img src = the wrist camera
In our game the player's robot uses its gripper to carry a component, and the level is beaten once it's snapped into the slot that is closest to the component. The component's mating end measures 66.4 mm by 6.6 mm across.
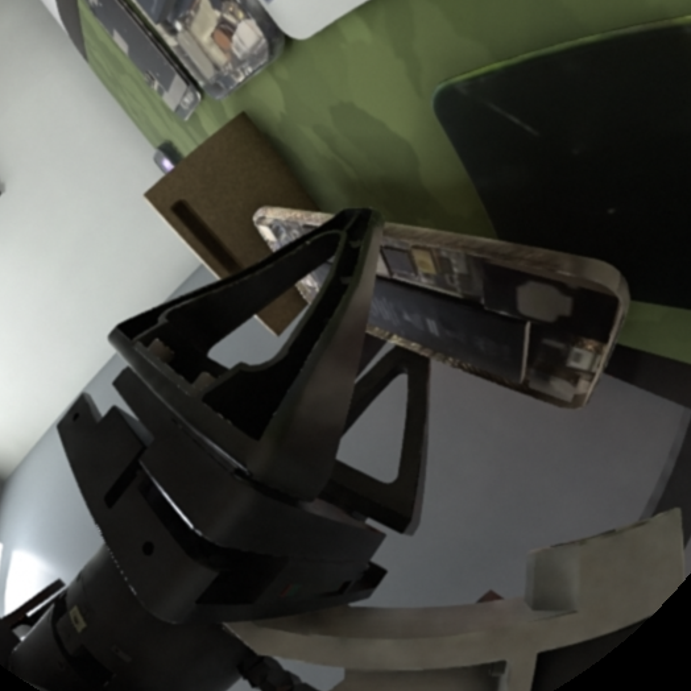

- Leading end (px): [285, 260]
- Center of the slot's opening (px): [221, 253]
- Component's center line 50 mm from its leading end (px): [365, 286]
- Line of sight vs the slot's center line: 16.0°
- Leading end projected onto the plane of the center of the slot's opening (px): [272, 257]
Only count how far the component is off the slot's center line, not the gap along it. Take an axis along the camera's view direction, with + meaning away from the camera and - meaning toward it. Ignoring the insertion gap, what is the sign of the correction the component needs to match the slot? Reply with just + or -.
-
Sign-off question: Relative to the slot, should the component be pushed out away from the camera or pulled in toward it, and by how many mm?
In toward the camera, 26.6 mm
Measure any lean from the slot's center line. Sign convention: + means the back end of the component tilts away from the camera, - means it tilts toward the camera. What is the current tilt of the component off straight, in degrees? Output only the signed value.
+12.9
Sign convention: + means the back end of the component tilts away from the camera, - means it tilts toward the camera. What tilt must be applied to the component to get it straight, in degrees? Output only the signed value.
-12.9
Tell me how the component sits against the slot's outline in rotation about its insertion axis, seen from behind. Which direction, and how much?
Clockwise, 2.7 degrees
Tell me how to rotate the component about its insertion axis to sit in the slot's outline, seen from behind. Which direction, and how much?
Counterclockwise, 2.7 degrees
